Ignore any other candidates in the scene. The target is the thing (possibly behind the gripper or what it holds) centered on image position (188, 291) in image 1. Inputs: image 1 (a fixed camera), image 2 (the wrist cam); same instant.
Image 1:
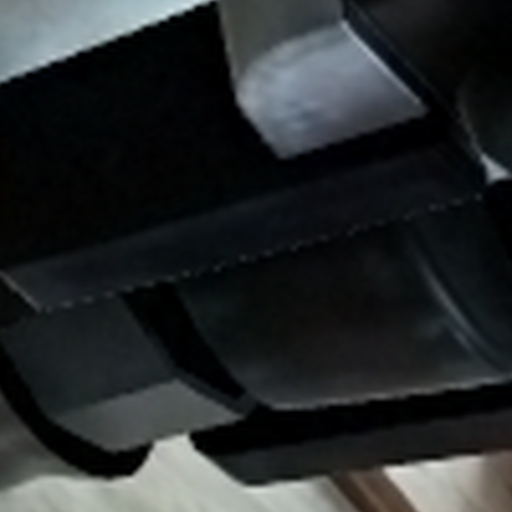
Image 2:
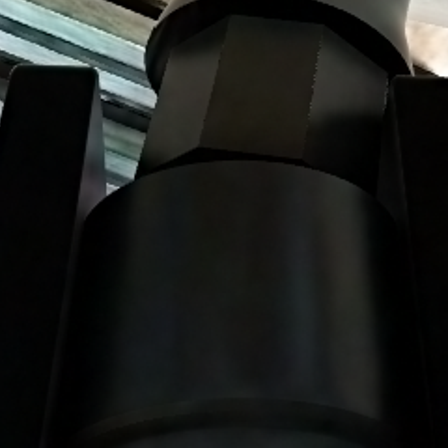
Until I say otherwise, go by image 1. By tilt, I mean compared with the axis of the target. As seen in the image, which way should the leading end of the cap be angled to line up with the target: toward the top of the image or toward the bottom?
bottom
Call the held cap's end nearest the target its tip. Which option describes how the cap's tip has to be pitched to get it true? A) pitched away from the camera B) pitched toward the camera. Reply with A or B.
A
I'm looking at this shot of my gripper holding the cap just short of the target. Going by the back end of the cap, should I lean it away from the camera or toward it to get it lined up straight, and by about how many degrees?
Toward the camera, 8°
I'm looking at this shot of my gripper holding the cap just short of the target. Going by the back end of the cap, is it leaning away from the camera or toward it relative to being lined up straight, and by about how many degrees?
Away from the camera, 8°
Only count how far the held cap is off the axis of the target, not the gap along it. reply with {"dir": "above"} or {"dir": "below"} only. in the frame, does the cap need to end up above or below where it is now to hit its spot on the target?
{"dir": "below"}
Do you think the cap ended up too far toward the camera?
No
